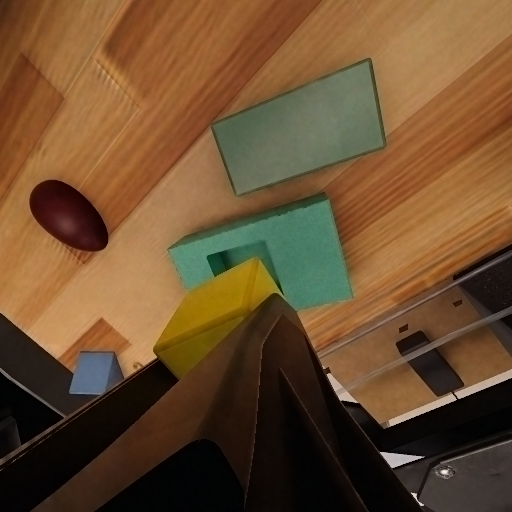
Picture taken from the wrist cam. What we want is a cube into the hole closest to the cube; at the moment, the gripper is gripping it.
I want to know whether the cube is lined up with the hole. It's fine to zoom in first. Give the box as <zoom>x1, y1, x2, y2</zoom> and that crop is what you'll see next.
<zoom>180, 180, 380, 380</zoom>
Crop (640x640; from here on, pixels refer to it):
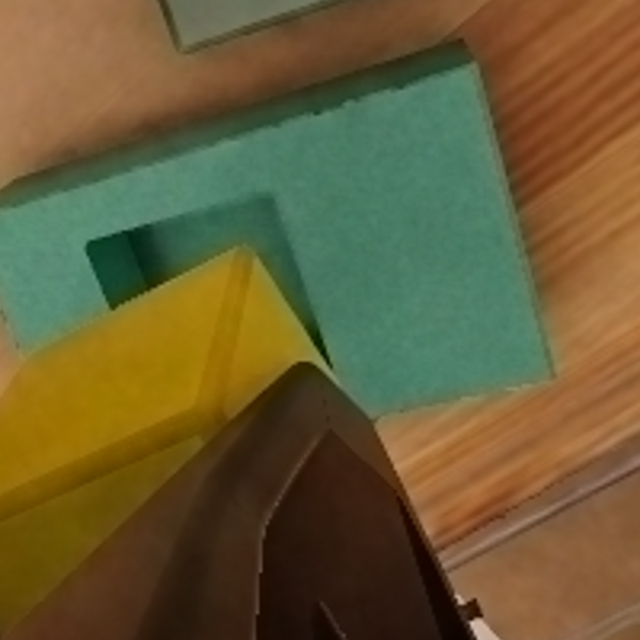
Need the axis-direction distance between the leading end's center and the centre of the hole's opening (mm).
39.5 mm
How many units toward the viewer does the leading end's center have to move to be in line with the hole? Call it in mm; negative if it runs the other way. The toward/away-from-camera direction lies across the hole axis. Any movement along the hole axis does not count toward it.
-10.2
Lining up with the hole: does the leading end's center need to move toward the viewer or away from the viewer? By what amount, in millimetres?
Away, 10.2 mm
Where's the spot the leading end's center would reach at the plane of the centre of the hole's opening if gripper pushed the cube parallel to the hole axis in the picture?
(257, 264)
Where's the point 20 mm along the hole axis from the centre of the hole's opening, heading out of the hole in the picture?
(181, 375)
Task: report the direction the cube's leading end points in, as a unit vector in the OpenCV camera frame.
[0.10, -0.41, 0.90]
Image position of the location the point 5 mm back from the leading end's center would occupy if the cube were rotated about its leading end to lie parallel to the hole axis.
(198, 430)
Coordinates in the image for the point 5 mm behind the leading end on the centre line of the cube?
(201, 433)
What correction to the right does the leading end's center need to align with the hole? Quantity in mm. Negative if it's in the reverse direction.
-4.2
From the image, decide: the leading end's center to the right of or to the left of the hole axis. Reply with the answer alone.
Right
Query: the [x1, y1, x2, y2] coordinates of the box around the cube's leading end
[23, 235, 391, 544]
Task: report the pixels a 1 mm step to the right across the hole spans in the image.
6.5
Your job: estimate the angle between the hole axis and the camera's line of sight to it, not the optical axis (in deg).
28°
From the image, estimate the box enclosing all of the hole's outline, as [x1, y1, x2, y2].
[81, 188, 336, 418]
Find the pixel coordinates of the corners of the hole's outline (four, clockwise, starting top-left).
(81, 242), (270, 188), (336, 377), (156, 418)
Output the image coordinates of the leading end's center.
(207, 404)
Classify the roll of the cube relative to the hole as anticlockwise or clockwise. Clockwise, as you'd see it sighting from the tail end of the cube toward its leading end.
Anticlockwise
